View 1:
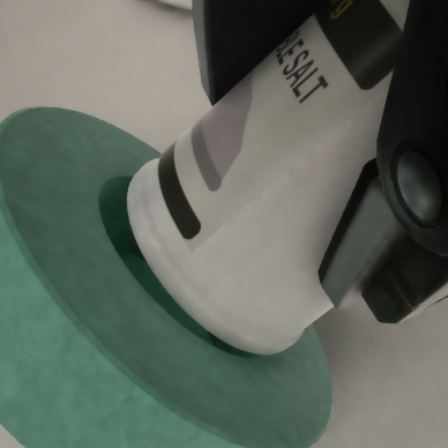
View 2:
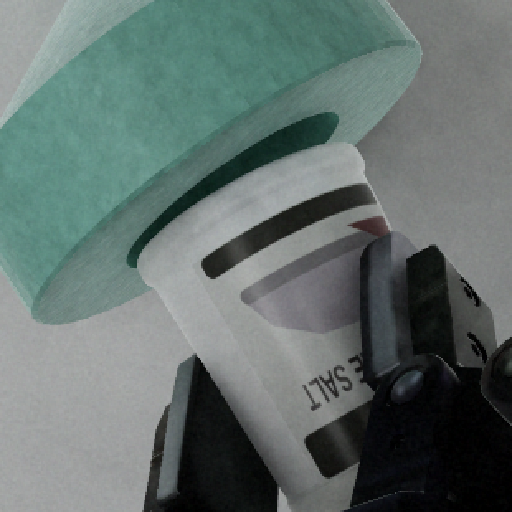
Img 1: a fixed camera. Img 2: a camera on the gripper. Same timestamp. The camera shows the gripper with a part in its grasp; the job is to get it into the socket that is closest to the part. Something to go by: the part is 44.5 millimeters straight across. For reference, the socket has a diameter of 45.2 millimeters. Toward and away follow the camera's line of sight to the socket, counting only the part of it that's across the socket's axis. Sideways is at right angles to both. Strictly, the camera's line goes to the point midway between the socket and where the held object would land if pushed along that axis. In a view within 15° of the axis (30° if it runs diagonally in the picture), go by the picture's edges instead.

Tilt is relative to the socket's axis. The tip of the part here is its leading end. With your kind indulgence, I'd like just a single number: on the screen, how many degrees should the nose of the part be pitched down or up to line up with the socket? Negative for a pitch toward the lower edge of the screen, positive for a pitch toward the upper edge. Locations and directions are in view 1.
-4°

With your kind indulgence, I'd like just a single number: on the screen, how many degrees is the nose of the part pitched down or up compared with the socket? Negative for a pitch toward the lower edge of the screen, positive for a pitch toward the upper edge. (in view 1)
+4°

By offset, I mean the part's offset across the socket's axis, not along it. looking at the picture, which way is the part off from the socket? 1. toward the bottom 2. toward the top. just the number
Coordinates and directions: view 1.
1

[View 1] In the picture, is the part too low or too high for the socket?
It's too low in the picture.

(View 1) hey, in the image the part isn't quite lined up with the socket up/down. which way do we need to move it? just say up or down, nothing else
up

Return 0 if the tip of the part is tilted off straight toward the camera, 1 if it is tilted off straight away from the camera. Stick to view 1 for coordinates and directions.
1

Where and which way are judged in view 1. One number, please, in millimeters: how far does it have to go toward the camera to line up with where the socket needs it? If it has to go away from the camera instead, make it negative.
+2 mm

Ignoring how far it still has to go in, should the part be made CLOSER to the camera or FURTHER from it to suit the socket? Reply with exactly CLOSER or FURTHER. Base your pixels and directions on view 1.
CLOSER

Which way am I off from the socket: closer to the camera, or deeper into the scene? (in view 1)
Deeper into the scene.
